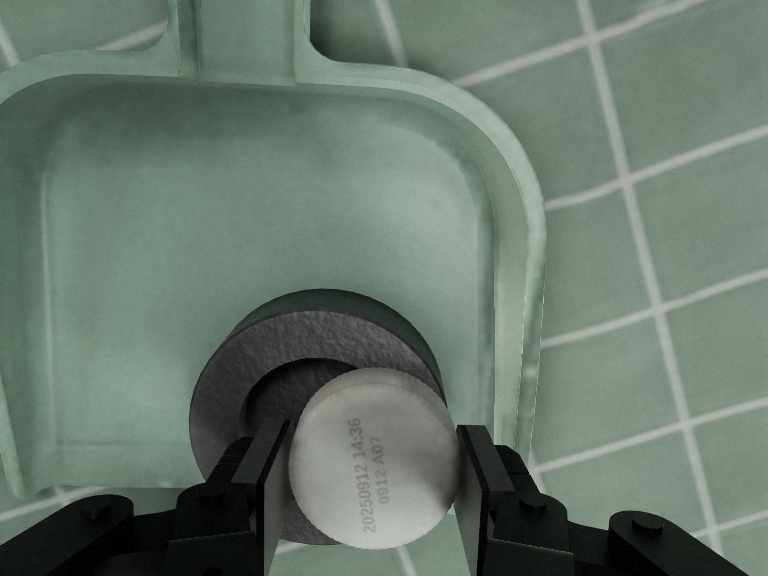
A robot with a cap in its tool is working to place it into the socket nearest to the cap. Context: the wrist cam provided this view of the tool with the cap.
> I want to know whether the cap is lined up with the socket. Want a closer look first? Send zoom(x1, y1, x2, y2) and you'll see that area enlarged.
zoom(200, 106, 670, 576)
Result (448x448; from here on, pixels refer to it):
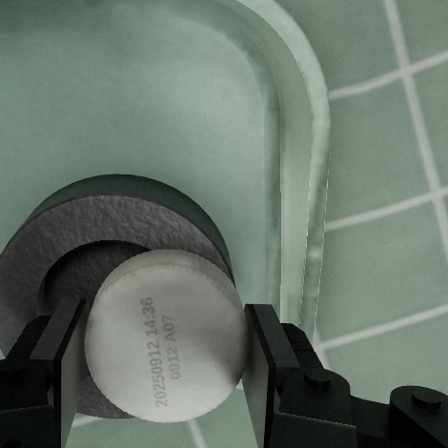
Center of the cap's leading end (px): [167, 322]
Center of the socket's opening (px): [113, 312]
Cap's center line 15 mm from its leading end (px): [166, 347]
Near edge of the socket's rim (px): [122, 240]
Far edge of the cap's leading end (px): [157, 393]
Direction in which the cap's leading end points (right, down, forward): [0.01, -0.15, 0.99]
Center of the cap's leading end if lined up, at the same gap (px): [112, 318]
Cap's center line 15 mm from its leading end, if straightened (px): [166, 353]
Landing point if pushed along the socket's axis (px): [168, 316]

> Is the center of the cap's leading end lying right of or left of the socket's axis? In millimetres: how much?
Right, 15.1 mm

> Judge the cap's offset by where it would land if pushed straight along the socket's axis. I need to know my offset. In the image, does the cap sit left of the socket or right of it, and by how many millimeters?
Right of it, 15.1 mm

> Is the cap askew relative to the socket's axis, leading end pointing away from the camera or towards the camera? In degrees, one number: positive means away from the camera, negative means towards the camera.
6

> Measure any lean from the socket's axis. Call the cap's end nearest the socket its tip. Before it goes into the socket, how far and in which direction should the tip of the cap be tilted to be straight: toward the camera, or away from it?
6° toward the camera
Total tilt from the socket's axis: 6°
